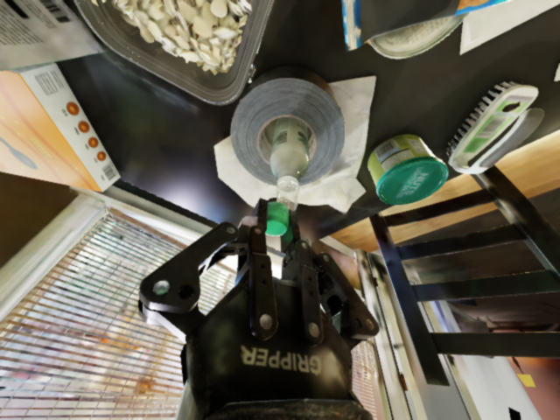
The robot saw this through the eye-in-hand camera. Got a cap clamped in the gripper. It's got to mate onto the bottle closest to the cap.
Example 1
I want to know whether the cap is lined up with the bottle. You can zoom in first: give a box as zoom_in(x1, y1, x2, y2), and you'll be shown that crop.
zoom_in(220, 160, 320, 260)
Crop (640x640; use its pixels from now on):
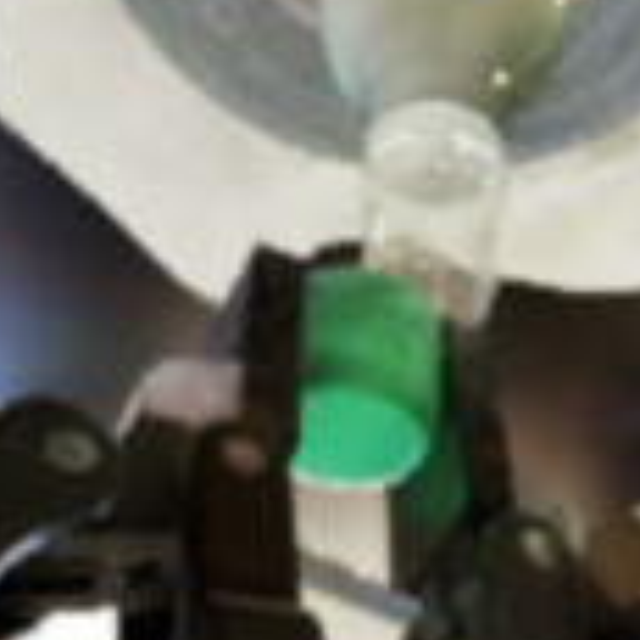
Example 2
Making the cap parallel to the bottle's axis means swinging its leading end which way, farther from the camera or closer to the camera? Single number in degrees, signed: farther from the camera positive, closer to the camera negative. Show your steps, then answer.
Leading end at [354, 324]
20 mm back along its center line: [342, 437]
If it were straight, that would be at [342, 437]
The difference has a component of 0.1 px closer to the camera
At about 4.1 px/mm, that's 0.1 / 4.1 = 0.0 mm
Its rear end leans asin(0.0 / 20) = 0° that way
So: 0
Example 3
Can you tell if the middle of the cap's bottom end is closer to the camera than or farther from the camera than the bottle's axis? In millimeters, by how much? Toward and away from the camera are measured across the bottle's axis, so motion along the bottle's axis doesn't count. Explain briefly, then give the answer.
Leading end at [354, 324], bottle at [426, 292]
Gap along the axis ≈ 4.5 mm
Pushed straight on, it lands at [357, 301]
Its miss has a component of 14.4 px farther from the camera
Scale that way ≈ 4.4 px/mm
Offset = 14.4 / 4.4 = 3.3 mm
So: 3.3 mm farther
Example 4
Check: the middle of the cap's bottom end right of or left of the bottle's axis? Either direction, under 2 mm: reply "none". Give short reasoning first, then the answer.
Leading end at [354, 324], bottle at [426, 292]
Gap along the axis ≈ 4.5 mm
Pushed straight on, it lands at [357, 301]
Its miss has a component of 67.8 px left
Scale that way ≈ 6.66 px/mm
Offset = 67.8 / 6.66 = 10.2 mm
So: left
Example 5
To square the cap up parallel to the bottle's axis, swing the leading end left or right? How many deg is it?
0°
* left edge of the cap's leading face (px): [270, 317]
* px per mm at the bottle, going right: 6.7
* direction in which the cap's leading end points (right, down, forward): [0.07, -0.77, 0.64]
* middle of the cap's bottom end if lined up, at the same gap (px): [424, 315]
